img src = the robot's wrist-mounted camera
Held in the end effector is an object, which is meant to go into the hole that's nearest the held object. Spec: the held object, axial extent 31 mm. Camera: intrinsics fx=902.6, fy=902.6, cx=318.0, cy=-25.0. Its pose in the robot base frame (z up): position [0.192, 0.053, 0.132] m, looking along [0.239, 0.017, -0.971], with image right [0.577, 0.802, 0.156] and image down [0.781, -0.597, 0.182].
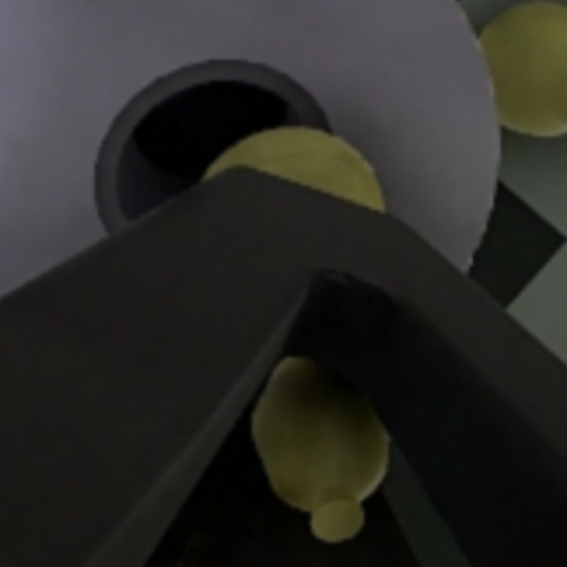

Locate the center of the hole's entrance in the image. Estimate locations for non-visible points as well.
(217, 174)
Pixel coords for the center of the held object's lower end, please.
(285, 211)
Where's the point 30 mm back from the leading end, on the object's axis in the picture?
(313, 497)
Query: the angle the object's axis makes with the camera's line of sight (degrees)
30.8°
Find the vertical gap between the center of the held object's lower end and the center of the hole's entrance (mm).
1 mm
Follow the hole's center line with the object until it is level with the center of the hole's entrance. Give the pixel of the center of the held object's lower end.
(283, 203)
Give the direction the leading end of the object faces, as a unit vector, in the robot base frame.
[-0.04, 0.11, -0.99]
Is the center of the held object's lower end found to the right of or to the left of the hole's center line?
right
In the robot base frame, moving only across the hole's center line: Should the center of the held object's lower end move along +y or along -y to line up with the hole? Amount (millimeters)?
-y, 3 mm
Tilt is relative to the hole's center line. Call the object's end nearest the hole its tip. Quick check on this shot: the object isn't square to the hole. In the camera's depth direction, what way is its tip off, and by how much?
Toward the camera, 4.8°
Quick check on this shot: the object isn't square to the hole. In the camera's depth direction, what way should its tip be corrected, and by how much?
Away from the camera, 4.8°
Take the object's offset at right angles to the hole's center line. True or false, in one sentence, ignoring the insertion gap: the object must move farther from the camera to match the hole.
False, it must not move farther from the camera.
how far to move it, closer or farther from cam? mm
closer, 4 mm
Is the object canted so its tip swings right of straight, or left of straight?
Right
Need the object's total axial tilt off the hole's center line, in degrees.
6.7°
